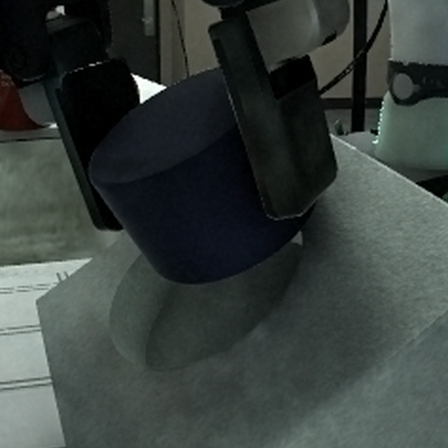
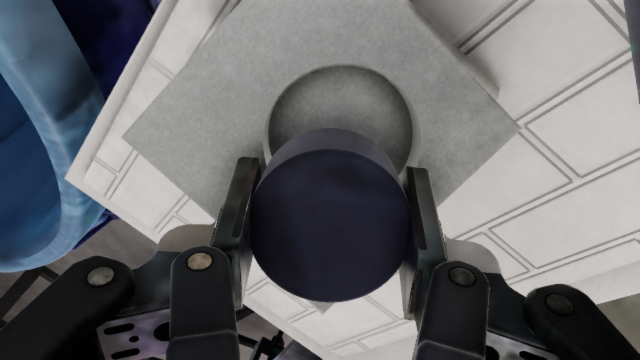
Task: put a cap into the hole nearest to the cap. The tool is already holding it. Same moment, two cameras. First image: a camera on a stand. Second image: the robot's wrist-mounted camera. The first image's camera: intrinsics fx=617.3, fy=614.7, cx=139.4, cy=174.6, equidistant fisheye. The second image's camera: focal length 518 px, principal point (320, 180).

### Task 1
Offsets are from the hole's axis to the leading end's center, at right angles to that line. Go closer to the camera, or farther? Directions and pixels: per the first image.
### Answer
Closer.
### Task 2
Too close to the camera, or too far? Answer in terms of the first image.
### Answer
Too far.
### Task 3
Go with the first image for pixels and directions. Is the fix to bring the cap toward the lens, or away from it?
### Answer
Toward the lens, 8.5 mm.
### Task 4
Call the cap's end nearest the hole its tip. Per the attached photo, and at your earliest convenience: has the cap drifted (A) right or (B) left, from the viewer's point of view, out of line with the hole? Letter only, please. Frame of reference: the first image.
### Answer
A
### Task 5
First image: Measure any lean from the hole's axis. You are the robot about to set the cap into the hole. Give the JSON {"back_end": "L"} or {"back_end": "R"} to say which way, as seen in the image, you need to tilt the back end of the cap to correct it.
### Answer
{"back_end": "L"}
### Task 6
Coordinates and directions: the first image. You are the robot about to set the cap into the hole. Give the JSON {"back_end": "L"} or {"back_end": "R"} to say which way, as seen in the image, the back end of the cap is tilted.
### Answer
{"back_end": "R"}
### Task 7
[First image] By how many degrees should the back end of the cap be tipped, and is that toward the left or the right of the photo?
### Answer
3°, toward the left.
